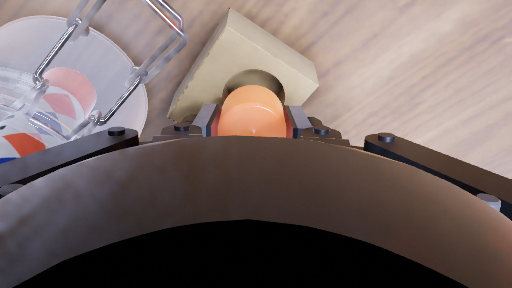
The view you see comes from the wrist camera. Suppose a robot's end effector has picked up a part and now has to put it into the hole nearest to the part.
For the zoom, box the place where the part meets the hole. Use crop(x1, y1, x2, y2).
crop(180, 30, 320, 170)
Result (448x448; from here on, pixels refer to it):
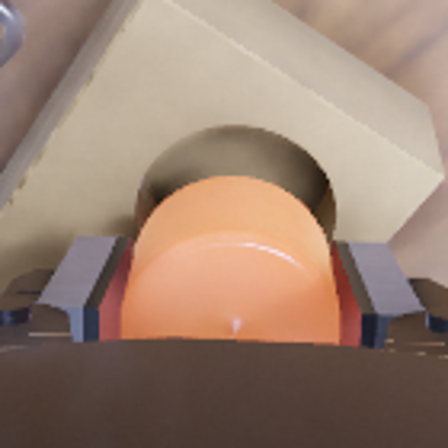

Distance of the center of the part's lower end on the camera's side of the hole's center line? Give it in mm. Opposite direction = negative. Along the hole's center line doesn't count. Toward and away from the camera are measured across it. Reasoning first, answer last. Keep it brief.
Leading end at x=231, y=273, hole at x=235, y=216
Gap along the axis ≈ 8.6 mm
Pushed straight in, it lands at x=232, y=239
Its miss has a component of 23.1 px farther from the camera
Scale that way ≈ 6.06 px/mm
Offset = 23.1 / 6.06 = 3.8 mm
So: -3.8

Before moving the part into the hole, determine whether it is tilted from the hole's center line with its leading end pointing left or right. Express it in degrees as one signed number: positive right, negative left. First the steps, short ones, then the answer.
Leading end at x=231, y=273
20 mm back along its center line: x=230, y=325
If it were straight, that would be at x=228, y=363
The difference has a component of 0.6 px right
At about 8.13 px/mm, that's 0.6 / 8.13 = 0.1 mm
Its tail end leans asin(0.1 / 20) = 0° that way
So: 0

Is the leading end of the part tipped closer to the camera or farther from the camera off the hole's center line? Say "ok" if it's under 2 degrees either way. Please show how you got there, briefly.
Leading end at x=231, y=273
20 mm back along its center line: x=230, y=325
If it were straight, that would be at x=228, y=363
The difference has a component of 33.9 px closer to the camera
At about 6.49 px/mm, that's 33.9 / 6.49 = 5.2 mm
Its tail end leans asin(5.2 / 20) = 15° that way, so its leading end points farther from the camera
So: farther
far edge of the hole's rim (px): x=233, y=298
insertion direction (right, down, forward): [0.01, -0.61, 0.79]
